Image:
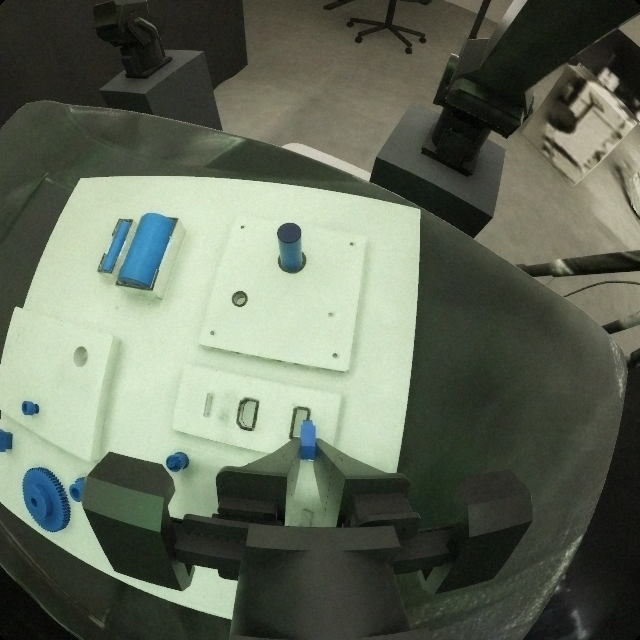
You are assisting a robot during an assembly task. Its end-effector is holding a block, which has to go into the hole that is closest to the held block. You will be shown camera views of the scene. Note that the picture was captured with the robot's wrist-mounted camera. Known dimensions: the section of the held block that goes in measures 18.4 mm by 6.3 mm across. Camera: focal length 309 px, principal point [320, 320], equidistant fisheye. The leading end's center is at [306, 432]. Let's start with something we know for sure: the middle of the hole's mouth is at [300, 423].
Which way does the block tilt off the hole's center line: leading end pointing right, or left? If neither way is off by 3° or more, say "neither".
neither

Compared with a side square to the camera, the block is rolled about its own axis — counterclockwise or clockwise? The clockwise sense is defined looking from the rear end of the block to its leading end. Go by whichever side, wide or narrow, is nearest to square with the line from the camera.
clockwise

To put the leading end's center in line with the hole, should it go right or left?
left

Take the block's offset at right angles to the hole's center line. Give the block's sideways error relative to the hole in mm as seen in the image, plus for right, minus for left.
+4 mm

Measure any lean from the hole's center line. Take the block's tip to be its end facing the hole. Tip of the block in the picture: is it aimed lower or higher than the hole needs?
higher

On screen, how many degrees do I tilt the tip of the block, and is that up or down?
23°, down

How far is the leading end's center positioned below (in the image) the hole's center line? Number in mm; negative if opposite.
+5

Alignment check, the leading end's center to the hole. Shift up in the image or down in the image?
up

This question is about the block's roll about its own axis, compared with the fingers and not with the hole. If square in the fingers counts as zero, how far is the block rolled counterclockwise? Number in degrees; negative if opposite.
0

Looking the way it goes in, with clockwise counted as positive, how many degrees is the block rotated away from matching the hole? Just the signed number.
-5

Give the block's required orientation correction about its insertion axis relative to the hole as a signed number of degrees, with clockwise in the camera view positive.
5°

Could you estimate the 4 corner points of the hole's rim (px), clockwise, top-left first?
[297, 409], [307, 410], [303, 438], [292, 436]

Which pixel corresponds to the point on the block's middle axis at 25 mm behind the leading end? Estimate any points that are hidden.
[307, 451]

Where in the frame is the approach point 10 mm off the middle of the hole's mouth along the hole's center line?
[299, 424]

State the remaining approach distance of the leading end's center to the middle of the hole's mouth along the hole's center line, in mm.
Can't tell exactly from nearly end-on: about 0 to 9 mm. A side view would help.

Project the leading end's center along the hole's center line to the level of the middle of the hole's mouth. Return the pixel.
[306, 431]

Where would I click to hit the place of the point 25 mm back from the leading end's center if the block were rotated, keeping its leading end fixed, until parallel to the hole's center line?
[306, 435]
